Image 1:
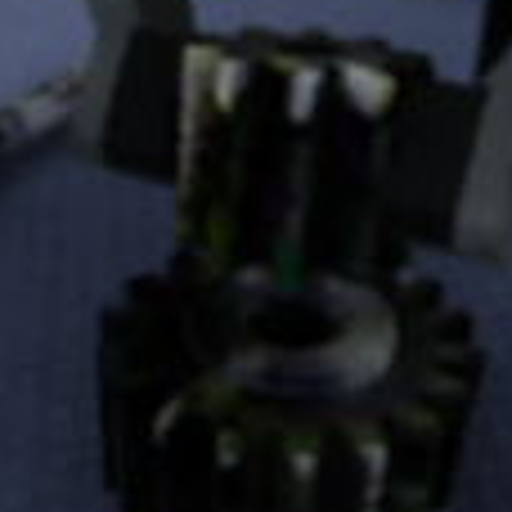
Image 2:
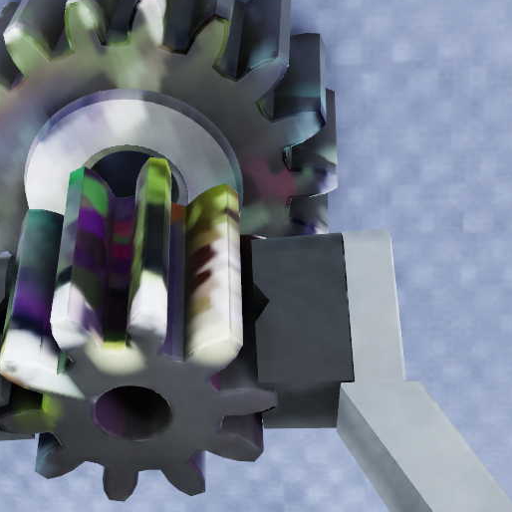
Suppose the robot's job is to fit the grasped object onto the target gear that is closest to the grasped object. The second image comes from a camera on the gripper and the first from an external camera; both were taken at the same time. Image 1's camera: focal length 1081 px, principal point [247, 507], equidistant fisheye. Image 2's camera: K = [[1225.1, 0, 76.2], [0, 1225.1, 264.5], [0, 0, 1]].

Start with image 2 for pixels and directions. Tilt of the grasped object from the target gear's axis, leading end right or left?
Left
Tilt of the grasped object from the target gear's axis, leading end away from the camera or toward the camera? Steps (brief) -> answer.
Leading end at [141, 257]
20 mm back along its center line: [134, 378]
If it were straight, that would be at [119, 357]
The difference has a component of 19.0 px away from the camera
At about 7.41 px/mm, that's 19.0 / 7.41 = 2.6 mm
Its rear end leans asin(2.6 / 20) = 7° that way, so its leading end points toward the camera
Answer: Toward
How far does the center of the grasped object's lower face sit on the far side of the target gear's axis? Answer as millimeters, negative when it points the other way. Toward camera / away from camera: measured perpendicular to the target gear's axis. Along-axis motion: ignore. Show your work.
Image 2: leading end at [141, 257], target gear at [130, 196]
Image 1: leading end at [294, 242], target gear at [292, 317]
Let g be the gap along the axis, d the offset away from image 2's camera, and s the offset to the right in image 2
s ≈ 3.0 mm
In image 2 it looks 6.6 mm out along the axis: 0.51 g + 0.86 d - 0.02 s = 6.6
In image 1 it looks 9.4 mm out along the axis: 0.82 g + 0.43 d + 0.37 s = 9.4
Solving: g = 8.8 mm, d = 2.5 mm
Answer: 2.5
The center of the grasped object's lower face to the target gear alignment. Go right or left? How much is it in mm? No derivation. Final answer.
3.0 mm left
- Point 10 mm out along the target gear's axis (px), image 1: [298, 250]
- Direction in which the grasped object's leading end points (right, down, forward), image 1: [-0.06, 0.81, 0.58]
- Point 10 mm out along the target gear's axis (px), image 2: [119, 238]
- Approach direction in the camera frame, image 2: [0.16, -0.54, 0.83]
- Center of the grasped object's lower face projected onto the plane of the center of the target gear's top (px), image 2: [149, 220]
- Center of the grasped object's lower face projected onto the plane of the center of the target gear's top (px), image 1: [290, 299]
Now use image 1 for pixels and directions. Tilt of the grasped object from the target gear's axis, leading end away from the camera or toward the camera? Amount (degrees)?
9 degrees toward
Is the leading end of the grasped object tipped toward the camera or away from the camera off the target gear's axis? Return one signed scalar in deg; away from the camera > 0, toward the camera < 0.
-9
